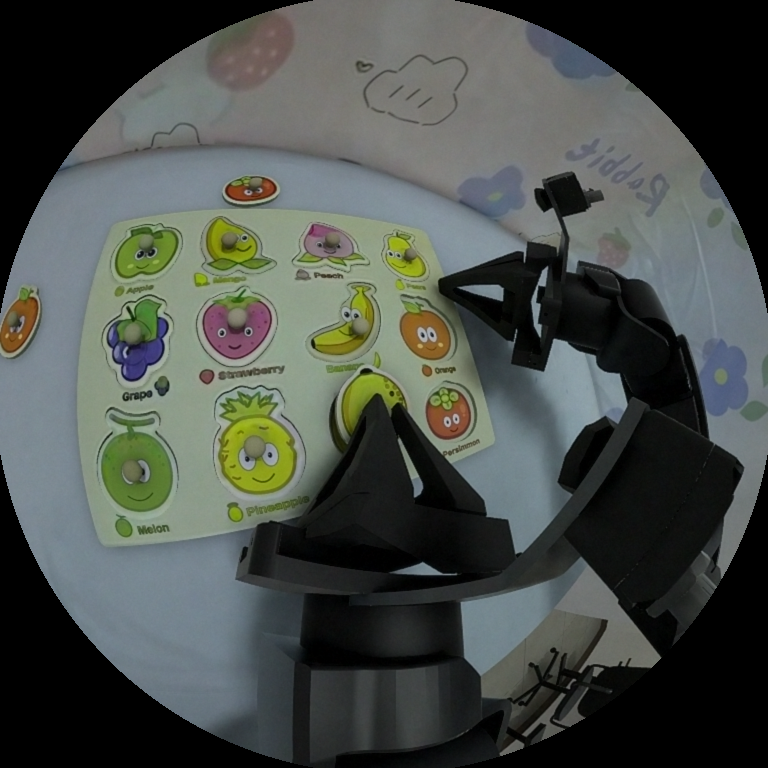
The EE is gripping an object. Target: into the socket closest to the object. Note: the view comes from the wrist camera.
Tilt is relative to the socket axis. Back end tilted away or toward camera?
toward
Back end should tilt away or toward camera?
away
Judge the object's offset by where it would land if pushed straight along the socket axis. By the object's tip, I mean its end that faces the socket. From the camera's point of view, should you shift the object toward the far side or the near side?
The near side
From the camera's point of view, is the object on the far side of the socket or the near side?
The far side
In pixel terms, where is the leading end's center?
[374, 413]
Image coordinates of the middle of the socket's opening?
[367, 423]
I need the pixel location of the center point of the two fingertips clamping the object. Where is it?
[383, 404]
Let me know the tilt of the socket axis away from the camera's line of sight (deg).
25°
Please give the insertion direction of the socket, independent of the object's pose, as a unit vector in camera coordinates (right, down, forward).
[-0.46, 0.26, 0.85]
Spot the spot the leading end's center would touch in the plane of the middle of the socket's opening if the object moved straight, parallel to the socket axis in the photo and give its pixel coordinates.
[368, 415]
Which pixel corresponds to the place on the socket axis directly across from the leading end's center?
[373, 422]
